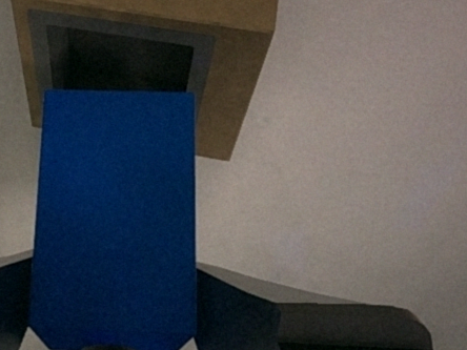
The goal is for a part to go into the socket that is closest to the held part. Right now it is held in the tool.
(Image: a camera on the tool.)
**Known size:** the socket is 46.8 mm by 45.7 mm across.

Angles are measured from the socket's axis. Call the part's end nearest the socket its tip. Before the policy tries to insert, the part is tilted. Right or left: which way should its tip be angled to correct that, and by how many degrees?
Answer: Right, 11 degrees

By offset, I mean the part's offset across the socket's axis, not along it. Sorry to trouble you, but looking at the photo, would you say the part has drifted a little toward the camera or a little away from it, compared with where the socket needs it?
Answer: away

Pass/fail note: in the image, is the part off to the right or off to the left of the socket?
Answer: Off to the right

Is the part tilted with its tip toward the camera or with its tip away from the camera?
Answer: It's tilted 10° with its tip toward the camera.

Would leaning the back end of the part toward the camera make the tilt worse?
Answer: No

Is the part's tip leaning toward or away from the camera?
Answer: It's leaning toward the camera.
